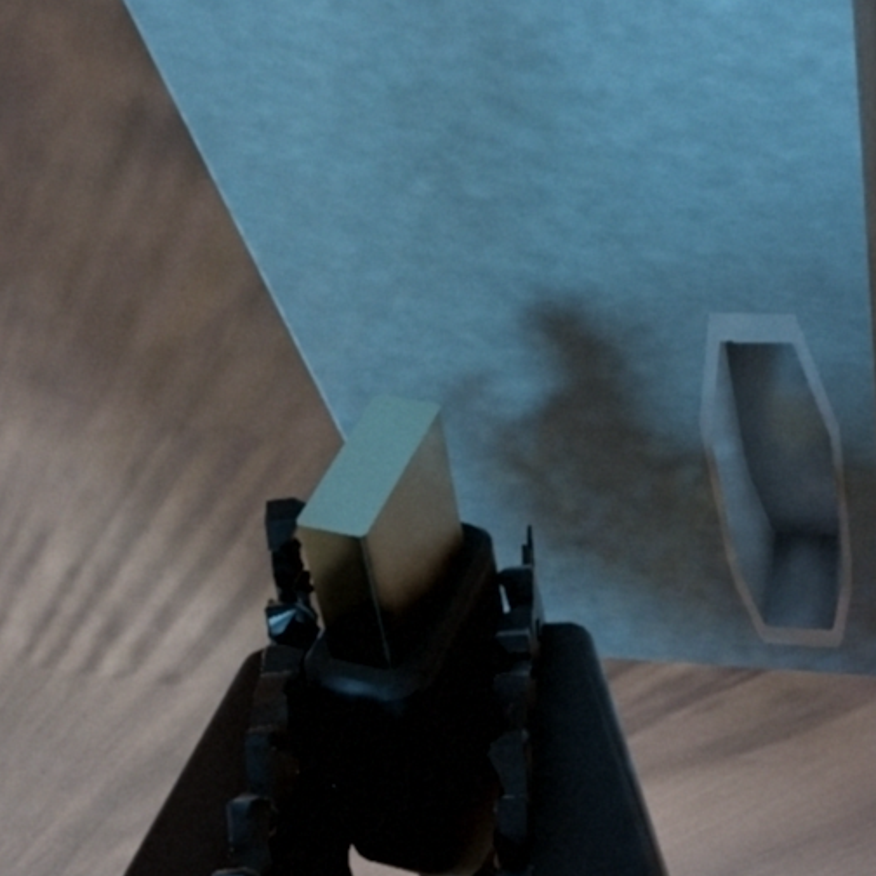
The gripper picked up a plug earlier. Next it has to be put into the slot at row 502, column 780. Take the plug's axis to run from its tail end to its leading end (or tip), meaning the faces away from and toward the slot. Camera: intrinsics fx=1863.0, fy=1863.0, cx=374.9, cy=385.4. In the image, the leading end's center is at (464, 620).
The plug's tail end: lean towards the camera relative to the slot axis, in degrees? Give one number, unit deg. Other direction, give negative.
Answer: 15
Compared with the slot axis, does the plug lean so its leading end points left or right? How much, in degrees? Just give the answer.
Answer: 12° right
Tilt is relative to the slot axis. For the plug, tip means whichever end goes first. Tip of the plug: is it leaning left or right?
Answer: Right.
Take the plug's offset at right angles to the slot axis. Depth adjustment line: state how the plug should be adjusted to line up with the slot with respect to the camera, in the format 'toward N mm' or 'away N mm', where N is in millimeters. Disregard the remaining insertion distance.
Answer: away 8.8 mm
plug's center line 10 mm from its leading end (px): (409, 727)
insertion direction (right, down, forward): [0.19, -0.84, 0.51]
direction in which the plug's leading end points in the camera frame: [0.39, -0.63, 0.67]
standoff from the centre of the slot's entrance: 17.7 mm
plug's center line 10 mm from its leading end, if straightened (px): (440, 754)
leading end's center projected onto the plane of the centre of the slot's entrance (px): (503, 406)
